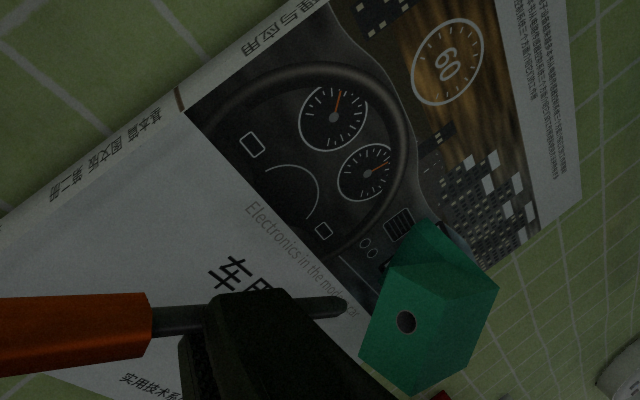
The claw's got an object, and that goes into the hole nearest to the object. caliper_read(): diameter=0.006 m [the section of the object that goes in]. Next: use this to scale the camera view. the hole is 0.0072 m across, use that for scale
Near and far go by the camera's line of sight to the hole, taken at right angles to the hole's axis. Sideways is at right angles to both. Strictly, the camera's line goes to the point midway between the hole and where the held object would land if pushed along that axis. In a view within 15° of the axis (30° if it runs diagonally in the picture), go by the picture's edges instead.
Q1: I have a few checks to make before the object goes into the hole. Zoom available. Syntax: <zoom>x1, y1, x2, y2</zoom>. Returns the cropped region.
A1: <zoom>250, 230, 420, 400</zoom>
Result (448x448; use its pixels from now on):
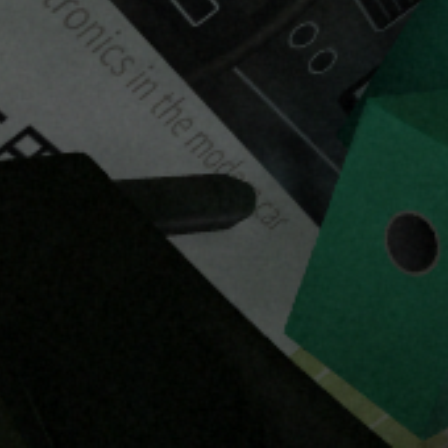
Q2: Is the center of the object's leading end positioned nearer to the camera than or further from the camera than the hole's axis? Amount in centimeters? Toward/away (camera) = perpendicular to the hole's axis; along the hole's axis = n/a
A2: further, 0.12 cm
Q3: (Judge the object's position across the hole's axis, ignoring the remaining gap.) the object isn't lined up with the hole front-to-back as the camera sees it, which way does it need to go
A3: forward, toward the camera
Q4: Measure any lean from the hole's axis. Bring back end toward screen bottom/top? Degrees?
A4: Toward screen bottom, 4°
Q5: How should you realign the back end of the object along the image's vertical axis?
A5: Tilt it down
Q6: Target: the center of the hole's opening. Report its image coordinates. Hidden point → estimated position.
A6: [411, 242]
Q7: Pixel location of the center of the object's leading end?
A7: [243, 199]
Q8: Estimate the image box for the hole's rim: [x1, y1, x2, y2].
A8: [387, 213, 437, 272]
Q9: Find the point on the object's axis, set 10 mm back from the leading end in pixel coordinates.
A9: [179, 205]
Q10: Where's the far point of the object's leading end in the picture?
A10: [227, 203]
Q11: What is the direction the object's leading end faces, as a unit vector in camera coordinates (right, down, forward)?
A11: [0.70, 0.11, 0.71]
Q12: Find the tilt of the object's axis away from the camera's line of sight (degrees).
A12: 42 deg
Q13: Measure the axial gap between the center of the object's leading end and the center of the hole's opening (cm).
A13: 2.90 cm
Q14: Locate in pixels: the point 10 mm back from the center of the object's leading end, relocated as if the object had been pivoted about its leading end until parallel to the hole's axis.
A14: [182, 211]
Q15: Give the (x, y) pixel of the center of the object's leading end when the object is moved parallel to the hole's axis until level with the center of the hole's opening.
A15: [384, 171]
